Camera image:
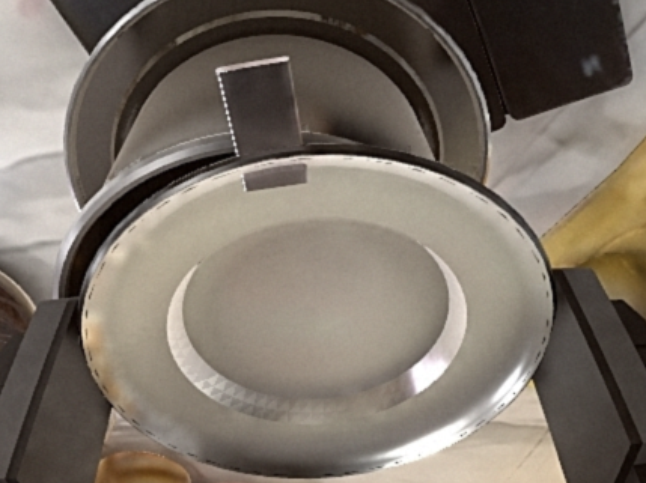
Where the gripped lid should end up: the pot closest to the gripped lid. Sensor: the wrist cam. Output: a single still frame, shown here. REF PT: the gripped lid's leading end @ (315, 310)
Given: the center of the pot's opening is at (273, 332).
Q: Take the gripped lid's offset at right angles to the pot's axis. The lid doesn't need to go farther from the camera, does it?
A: Yes, it does.

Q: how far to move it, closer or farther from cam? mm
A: farther, 6.0 mm

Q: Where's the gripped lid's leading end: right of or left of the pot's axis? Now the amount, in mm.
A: Right, 6.9 mm

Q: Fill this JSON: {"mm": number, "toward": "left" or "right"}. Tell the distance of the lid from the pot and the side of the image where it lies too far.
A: {"mm": 6.9, "toward": "right"}
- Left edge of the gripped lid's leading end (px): (177, 313)
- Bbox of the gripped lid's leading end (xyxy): [178, 198, 452, 394]
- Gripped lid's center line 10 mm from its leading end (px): (318, 358)
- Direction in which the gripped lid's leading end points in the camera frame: [-0.04, -0.76, 0.65]
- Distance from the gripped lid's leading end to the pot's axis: 9.2 mm
